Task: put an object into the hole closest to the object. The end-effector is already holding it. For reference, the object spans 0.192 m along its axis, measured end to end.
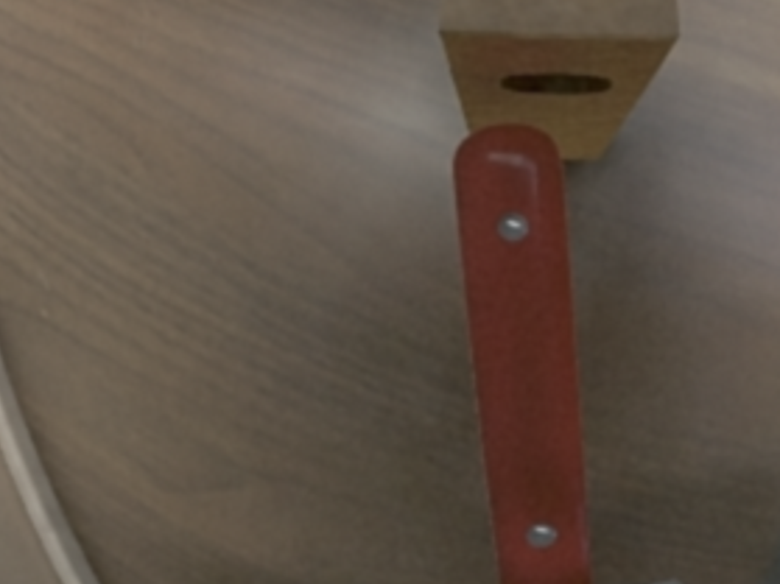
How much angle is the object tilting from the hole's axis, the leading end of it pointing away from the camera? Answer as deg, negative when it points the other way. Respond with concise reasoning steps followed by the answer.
If it were straight, the object would be seen about 78° from end-on
It's seen about 79° from end-on
Its back end leans 79 - 78 = 1° further from the camera, so its leading end points nearer to the camera
Answer: -1
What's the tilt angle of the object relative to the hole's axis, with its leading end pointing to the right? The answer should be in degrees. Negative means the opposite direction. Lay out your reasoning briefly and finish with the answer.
Leading end at [504, 124]
50 mm back along its center line: [530, 436]
If it were straight, that would be at [495, 438]
The difference has a component of 34.5 px to the right
At about 6.71 px/mm, that's 34.5 / 6.71 = 5.1 mm
Its back end leans asin(5.1 / 50) = 6° that way, so its leading end points to the left
Answer: -6
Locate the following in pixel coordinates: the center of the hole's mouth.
[556, 84]
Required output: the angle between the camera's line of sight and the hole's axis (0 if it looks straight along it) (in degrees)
74
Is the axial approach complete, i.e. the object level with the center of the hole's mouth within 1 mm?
No
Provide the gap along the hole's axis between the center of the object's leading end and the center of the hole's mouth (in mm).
6.6
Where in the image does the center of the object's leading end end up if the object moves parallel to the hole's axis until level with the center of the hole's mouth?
[505, 85]
